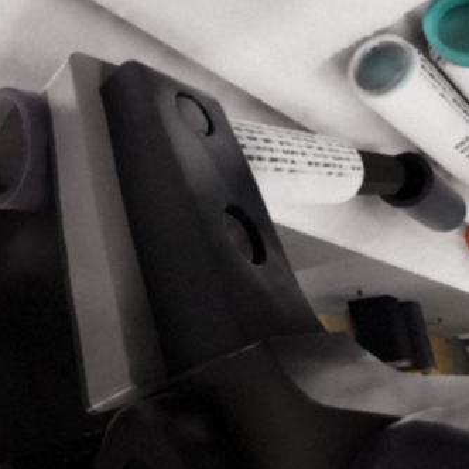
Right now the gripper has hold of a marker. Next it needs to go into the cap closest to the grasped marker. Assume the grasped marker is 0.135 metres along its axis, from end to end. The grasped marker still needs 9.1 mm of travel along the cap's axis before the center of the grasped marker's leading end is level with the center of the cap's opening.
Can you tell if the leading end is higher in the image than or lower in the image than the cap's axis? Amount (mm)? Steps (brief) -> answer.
Leading end at (384, 174), cap at (403, 179)
Gap along the axis ≈ 9.1 mm
Pushed straight in, it lands at (395, 182)
Its miss has a component of 1.7 px down in the image
Scale that way ≈ 2.81 px/mm
Offset = 1.7 / 2.81 = 0.6 mm
Final answer: lower, 0.6 mm

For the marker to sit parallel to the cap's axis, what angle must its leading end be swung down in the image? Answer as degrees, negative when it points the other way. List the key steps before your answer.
Leading end at (384, 174)
50 mm back along its center line: (312, 168)
If it were straight, that would be at (310, 118)
The difference has a component of 45.3 px down in the image
At about 3.45 px/mm, that's 45.3 / 3.45 = 13.1 mm
Its rear end leans asin(13.1 / 50) = 15° that way, so its leading end points up in the image
Final answer: 15

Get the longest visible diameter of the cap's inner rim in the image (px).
46 px

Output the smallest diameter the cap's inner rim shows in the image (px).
43 px

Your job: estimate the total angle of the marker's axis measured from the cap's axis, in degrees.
16°
